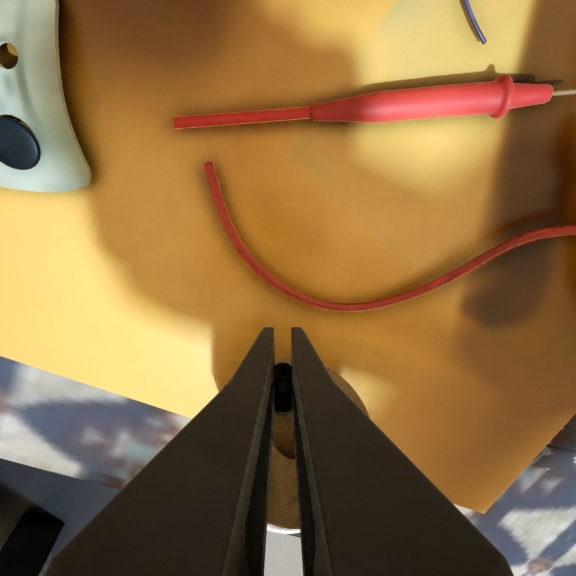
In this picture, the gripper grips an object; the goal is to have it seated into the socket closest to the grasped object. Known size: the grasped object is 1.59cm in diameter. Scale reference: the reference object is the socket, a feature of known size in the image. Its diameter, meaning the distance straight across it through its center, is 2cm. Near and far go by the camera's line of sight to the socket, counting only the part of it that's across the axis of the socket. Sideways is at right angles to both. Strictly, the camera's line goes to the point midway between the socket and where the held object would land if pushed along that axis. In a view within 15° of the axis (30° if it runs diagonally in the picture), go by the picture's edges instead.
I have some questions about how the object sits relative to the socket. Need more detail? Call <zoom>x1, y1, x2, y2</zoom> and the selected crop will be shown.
<zoom>170, 340, 340, 510</zoom>
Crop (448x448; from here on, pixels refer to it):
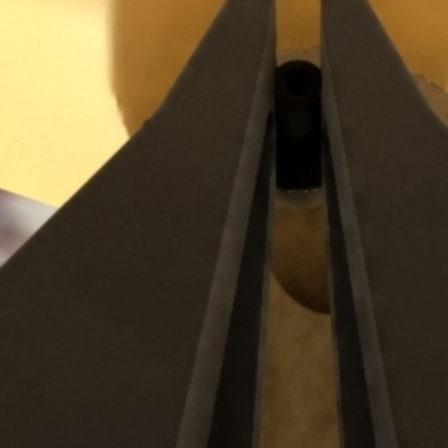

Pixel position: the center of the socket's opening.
(333, 240)

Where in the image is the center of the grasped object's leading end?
(300, 171)

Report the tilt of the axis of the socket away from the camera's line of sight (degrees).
19°

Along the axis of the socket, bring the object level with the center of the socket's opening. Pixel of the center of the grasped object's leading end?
(276, 224)

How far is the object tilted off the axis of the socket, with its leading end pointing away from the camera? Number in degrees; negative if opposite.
-2

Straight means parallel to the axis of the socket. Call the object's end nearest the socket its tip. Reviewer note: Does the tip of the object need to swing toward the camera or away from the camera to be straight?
The tip needs to swing 2° away from the camera.

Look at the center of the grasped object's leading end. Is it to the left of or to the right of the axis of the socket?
Left
